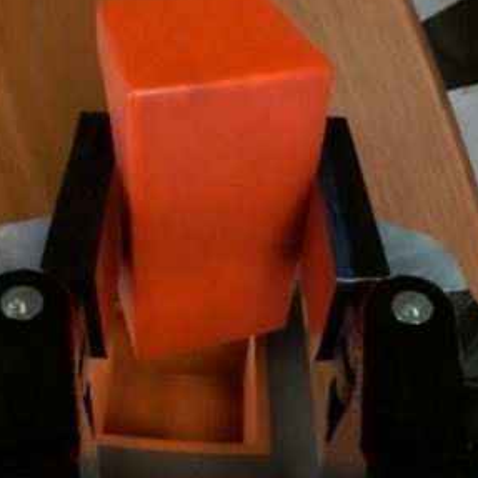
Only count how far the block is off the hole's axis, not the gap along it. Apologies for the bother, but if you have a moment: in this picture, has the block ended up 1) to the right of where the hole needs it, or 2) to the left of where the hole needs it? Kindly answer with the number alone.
1

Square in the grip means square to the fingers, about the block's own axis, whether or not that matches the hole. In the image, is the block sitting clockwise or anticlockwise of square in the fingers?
anticlockwise

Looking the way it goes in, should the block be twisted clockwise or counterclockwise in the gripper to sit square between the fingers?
It should be twisted clockwise in the gripper.

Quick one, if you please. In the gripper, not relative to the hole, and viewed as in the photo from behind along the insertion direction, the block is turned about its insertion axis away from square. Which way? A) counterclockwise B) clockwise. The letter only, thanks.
A

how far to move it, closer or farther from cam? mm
closer, 13.8 mm

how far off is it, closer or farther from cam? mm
farther, 13.8 mm

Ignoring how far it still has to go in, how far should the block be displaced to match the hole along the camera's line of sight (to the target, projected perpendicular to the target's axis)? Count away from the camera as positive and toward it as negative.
-13.8 mm

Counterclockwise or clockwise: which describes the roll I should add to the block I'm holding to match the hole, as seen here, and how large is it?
Clockwise, 19°.

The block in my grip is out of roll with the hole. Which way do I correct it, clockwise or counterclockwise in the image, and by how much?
Clockwise, by 19°.

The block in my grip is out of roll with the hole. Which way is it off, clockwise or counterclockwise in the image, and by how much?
Counterclockwise, by 19°.
